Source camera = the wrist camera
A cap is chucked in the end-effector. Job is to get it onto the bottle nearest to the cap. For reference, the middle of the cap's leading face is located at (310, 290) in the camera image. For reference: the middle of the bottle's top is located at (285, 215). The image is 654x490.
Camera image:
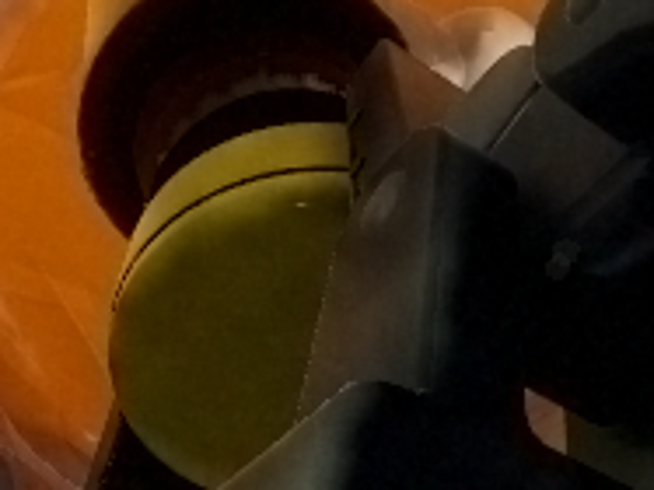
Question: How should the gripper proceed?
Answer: Swing the cap's back end 8° right, pivoting on its leading end. Move the cap 2 mm towards the camera. Then guide it straight on.
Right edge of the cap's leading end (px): (490, 236)
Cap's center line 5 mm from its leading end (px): (313, 317)
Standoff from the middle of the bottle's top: 14 mm
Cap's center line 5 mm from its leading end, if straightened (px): (320, 316)
